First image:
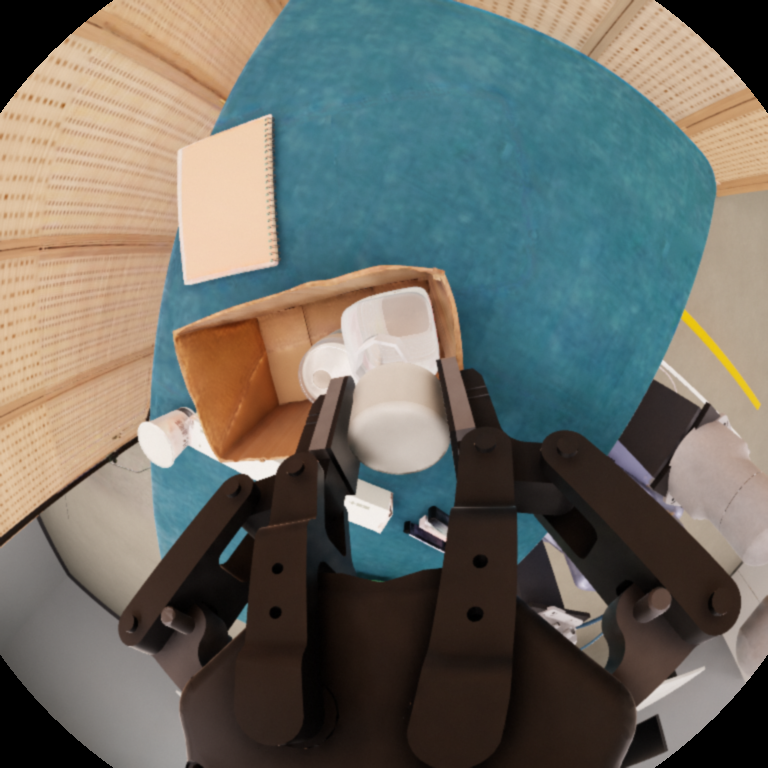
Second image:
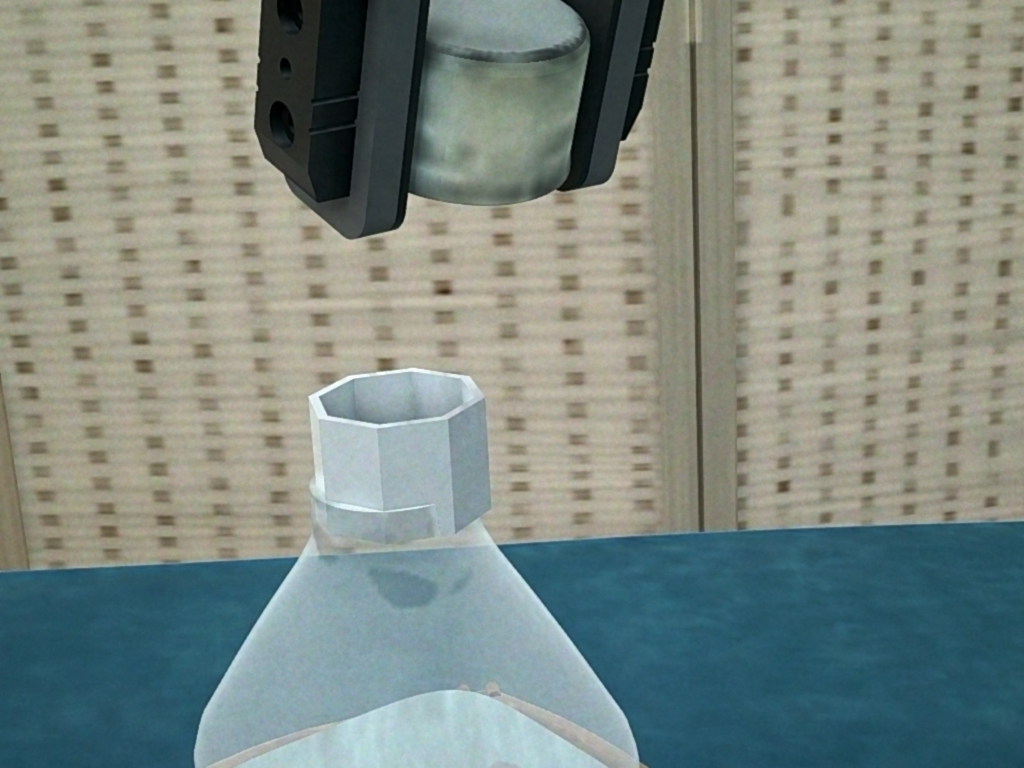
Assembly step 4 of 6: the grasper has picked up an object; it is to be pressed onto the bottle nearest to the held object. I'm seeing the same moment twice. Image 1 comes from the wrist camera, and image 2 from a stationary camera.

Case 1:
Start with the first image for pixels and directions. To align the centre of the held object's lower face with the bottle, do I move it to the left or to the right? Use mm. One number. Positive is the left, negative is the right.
11.4

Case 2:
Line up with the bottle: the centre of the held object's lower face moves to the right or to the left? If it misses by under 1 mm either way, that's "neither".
Left

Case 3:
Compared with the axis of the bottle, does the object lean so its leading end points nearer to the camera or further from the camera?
Nearer

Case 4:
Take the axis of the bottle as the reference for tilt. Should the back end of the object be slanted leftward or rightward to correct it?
It should be slanted leftward.

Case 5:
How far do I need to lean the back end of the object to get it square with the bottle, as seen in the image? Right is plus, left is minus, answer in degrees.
-10°

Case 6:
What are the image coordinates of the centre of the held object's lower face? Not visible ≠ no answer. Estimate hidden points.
(399, 400)

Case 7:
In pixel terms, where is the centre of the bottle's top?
(380, 368)

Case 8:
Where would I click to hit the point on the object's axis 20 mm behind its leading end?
(398, 442)

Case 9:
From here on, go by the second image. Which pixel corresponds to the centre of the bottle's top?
(396, 396)

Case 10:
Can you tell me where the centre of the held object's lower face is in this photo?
(457, 151)

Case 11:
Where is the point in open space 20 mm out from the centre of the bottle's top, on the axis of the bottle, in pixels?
(386, 265)

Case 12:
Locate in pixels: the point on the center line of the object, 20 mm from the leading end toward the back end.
(477, 20)

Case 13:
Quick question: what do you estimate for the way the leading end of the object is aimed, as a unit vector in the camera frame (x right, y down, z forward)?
[-0.15, 0.82, 0.55]

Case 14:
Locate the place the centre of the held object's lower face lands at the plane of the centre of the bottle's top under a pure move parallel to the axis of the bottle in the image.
(472, 384)

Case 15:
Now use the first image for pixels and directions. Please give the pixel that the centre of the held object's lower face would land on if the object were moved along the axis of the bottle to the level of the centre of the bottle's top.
(405, 371)

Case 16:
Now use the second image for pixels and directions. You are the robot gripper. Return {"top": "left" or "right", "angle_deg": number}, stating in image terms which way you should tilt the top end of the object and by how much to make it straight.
{"top": "left", "angle_deg": 10}
